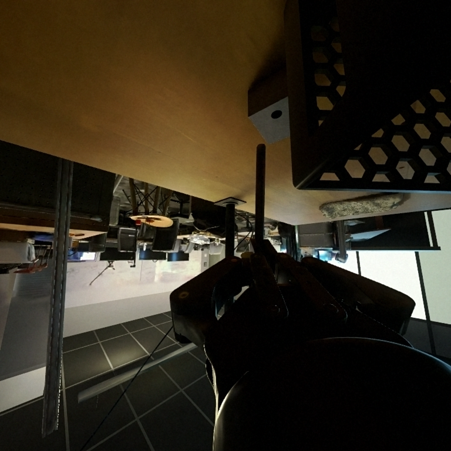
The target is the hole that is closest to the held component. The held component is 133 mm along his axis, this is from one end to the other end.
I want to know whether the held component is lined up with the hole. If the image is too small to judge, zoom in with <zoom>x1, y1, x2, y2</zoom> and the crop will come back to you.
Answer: <zoom>220, 80, 320, 180</zoom>
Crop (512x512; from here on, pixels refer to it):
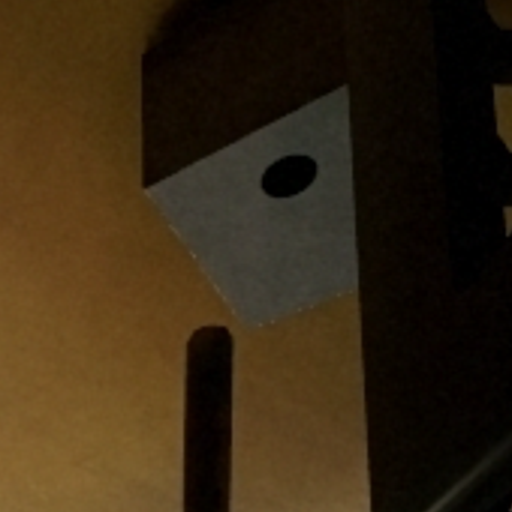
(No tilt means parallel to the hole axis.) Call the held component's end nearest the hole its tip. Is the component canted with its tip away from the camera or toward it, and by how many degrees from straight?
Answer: Tip toward the camera, 11.3°
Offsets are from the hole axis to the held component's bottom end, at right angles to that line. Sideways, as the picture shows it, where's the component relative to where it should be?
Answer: Too far left
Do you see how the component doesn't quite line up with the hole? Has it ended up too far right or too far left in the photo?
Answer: It's ended up too far left.
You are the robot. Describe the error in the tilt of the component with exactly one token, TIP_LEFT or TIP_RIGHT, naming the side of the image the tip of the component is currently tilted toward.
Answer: TIP_RIGHT
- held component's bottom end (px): (210, 332)
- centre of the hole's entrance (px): (288, 176)
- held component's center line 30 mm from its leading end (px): (206, 486)
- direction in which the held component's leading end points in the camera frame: [0.01, -1.00, -0.04]
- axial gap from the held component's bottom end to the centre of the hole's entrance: 3.28 cm
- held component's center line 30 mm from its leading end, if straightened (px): (213, 474)
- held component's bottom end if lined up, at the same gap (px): (294, 325)
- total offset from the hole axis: 1.60 cm
